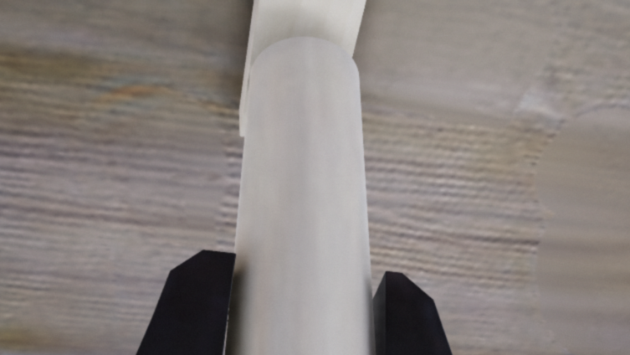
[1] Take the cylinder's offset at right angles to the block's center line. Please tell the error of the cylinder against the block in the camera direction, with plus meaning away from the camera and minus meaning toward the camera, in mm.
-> -2.6 mm

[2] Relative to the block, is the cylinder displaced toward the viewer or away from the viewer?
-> Toward the viewer

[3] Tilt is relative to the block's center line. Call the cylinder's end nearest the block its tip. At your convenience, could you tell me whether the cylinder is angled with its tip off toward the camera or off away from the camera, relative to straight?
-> Toward

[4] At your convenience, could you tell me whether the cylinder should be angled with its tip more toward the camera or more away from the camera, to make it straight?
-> Away

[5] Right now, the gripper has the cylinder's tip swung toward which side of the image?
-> Right
